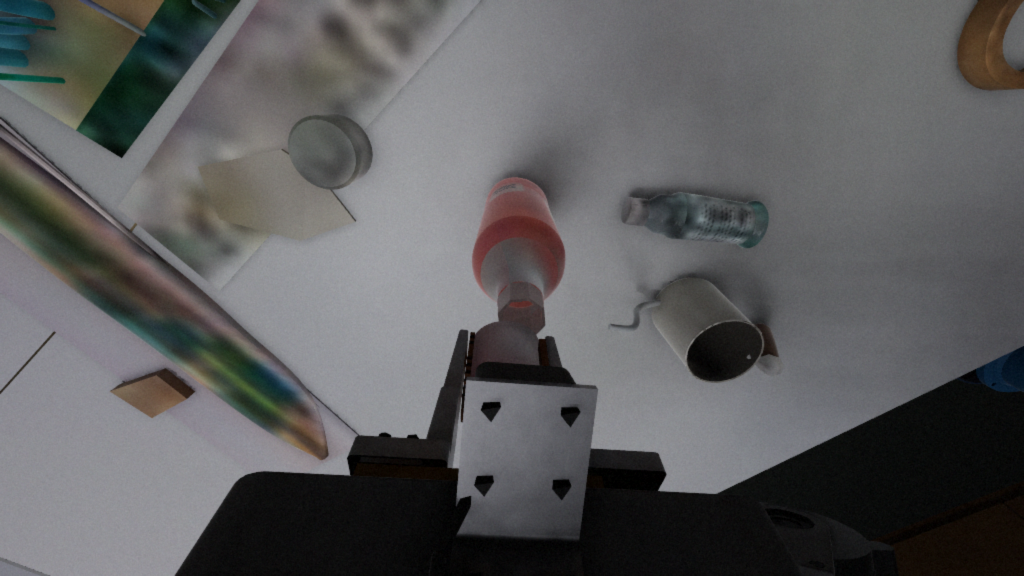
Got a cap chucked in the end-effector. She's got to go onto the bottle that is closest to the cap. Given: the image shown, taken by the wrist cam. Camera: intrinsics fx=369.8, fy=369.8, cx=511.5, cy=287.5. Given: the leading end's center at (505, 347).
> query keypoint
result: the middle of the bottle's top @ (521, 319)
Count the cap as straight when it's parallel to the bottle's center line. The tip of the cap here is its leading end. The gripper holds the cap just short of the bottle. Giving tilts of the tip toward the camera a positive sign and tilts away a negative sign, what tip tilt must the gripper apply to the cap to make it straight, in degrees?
-7.7°

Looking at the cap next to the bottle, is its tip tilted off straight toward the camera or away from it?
Its tip is tilted off toward the camera.
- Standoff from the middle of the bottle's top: 15.3 mm
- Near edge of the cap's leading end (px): (504, 320)

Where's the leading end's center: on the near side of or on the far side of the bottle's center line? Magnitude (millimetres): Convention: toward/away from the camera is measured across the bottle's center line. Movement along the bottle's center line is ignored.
Far side, 5.6 mm
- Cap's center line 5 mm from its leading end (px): (505, 355)
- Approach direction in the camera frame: [-0.01, -0.44, 0.90]
